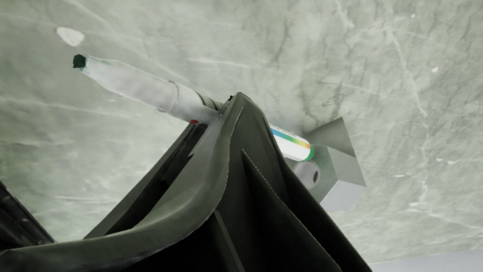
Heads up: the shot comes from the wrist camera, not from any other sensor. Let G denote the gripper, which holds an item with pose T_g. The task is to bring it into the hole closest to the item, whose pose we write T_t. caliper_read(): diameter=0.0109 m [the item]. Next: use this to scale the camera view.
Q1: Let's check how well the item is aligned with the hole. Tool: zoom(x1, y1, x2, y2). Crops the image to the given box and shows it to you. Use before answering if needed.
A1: zoom(250, 100, 350, 200)
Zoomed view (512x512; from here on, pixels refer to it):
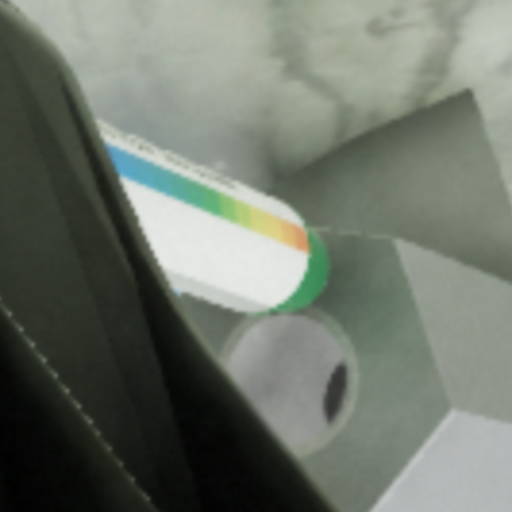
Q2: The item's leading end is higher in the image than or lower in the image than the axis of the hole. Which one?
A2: Higher
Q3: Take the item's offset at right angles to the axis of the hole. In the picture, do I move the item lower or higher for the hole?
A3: Move it lower in the picture.
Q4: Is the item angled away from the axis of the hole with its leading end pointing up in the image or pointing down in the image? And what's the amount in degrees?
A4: Down, 1 deg
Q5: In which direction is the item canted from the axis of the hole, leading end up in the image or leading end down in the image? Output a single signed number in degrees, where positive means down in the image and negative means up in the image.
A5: 1
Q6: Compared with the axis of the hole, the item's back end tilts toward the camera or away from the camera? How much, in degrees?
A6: Toward, 1 deg
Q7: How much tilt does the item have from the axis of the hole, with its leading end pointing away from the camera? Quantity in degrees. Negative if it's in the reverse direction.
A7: 1
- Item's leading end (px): (288, 268)
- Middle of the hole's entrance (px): (285, 379)
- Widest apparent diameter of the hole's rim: 133 px
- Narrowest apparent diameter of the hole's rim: 120 px
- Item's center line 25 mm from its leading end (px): (169, 220)
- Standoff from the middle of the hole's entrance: 2.3 mm
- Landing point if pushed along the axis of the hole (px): (298, 271)
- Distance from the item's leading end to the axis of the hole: 10.6 mm
